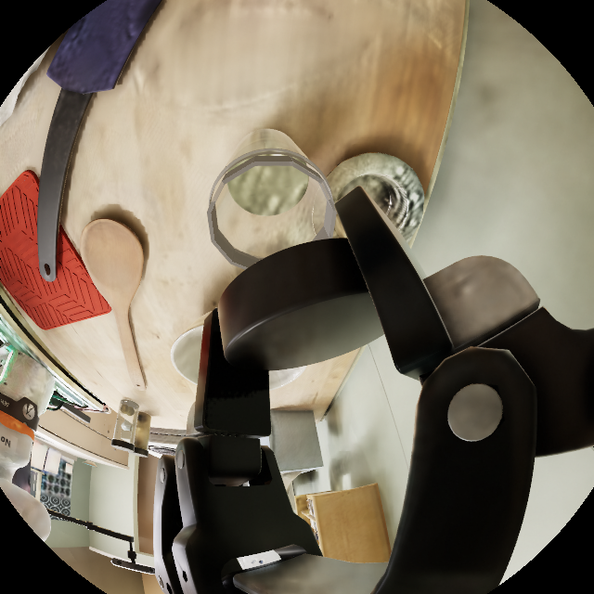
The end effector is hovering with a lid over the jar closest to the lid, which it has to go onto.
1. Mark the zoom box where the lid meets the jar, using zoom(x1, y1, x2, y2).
zoom(120, 60, 470, 410)
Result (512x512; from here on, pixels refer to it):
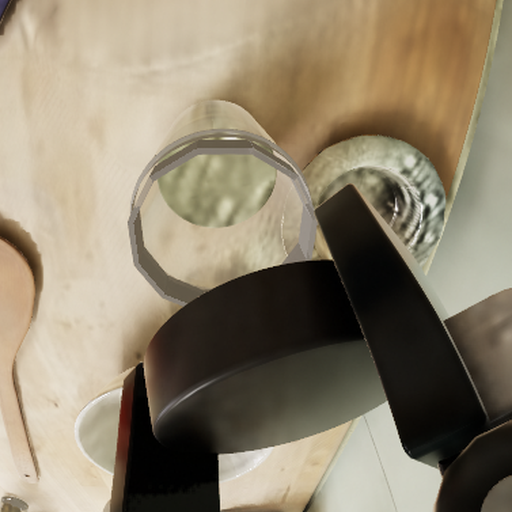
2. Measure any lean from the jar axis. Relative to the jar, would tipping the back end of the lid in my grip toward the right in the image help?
No
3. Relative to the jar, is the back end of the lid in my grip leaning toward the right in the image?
Yes
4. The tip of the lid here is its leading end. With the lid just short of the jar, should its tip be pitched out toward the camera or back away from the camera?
Back away from the camera
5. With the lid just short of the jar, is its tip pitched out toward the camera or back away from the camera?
Out toward the camera
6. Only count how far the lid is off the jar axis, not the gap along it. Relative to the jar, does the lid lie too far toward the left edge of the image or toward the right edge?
It lies too far toward the right edge.
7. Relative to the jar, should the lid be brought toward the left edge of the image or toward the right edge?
It should be brought toward the left edge.
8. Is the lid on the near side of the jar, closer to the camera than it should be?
No
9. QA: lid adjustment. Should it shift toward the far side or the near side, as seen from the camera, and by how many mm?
Near side, 11.9 mm
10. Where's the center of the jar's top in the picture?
(223, 240)
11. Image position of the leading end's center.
(278, 351)
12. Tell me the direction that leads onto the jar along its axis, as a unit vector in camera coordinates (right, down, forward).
[-0.14, -0.69, 0.71]
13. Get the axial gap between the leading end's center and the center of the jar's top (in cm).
2.63 cm
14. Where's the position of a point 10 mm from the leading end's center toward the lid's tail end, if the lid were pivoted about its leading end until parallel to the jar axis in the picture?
(288, 392)
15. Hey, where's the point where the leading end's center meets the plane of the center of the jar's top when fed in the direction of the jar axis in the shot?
(258, 276)
